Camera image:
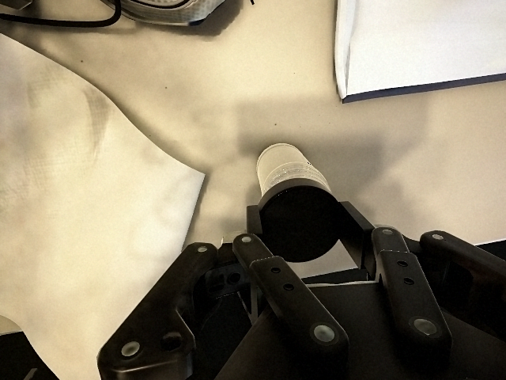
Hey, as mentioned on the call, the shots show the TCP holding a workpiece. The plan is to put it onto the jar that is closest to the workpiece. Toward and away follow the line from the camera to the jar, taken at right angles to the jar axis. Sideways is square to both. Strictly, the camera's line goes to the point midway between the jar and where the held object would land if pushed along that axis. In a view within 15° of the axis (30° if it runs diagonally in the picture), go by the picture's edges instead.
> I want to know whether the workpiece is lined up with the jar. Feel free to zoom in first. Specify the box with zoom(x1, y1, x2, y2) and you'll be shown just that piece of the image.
zoom(190, 140, 350, 300)
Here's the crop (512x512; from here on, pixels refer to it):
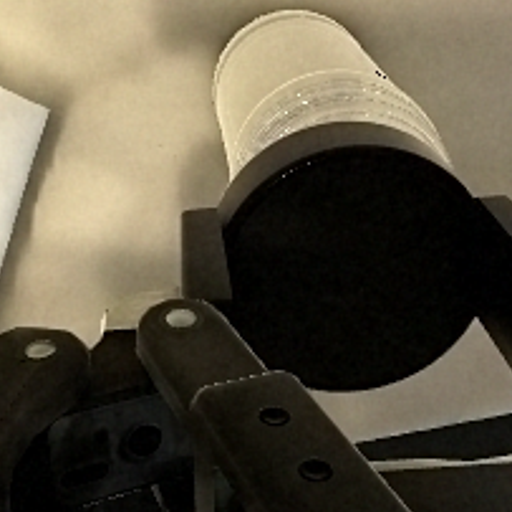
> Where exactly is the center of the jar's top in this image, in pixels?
[354, 213]
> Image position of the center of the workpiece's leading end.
[340, 244]
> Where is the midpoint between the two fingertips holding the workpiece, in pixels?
[341, 245]
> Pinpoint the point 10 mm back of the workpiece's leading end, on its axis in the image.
[350, 270]
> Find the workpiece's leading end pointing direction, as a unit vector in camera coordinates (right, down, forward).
[-0.05, -0.38, 0.92]
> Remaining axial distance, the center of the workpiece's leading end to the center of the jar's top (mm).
15.0 mm
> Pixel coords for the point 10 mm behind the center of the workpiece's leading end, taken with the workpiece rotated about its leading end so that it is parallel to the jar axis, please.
[350, 267]
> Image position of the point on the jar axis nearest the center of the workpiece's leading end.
[370, 244]
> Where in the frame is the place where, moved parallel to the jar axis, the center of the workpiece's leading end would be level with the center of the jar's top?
[326, 212]
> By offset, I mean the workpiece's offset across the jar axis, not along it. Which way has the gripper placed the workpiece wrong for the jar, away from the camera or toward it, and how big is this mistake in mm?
Toward the camera, 2.8 mm.
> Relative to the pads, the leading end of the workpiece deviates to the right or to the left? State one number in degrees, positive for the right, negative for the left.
-0.3
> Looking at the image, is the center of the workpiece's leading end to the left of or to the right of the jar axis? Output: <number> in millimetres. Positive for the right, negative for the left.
-5.1
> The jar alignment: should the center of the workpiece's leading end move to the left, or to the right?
Right
